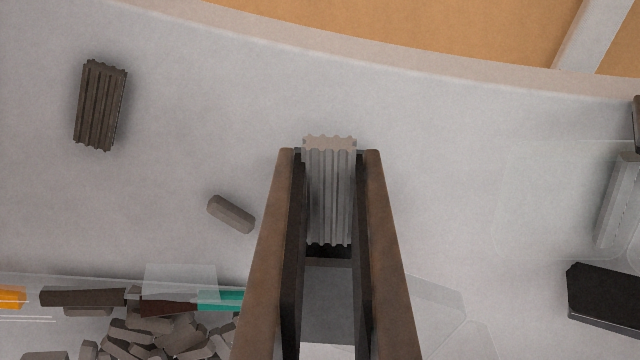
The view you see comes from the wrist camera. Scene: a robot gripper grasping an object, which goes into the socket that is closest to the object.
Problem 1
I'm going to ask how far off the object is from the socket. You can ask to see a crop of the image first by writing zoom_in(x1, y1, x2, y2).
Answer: zoom_in(220, 90, 470, 340)
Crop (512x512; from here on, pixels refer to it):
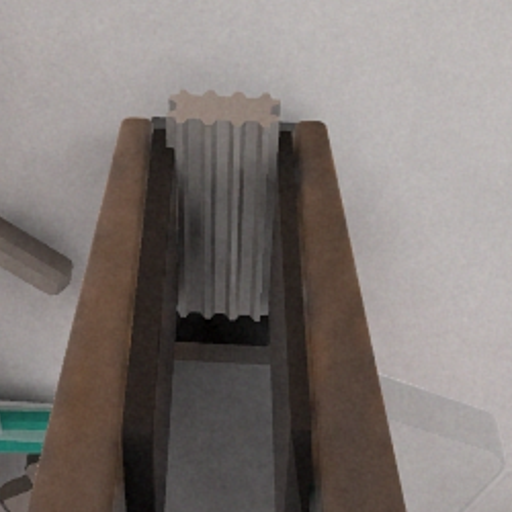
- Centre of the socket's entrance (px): (221, 320)
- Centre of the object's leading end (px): (220, 301)
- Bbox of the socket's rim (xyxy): [162, 295, 278, 347]
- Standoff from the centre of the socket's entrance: 7.3 mm
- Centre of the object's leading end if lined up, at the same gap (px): (221, 285)
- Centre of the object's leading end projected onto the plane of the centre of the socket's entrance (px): (220, 336)
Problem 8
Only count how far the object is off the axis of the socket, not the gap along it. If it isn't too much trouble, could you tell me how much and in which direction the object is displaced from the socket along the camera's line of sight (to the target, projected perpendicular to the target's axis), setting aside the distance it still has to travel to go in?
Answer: 3.4 mm toward the camera
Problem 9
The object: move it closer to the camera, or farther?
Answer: Farther
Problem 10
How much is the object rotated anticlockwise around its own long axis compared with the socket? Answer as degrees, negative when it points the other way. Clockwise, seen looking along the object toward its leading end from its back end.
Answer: 1
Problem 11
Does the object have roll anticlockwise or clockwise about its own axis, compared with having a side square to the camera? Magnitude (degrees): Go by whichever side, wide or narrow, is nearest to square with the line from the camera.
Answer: Clockwise, 3°
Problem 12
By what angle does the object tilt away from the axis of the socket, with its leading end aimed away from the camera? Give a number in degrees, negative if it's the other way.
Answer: 4
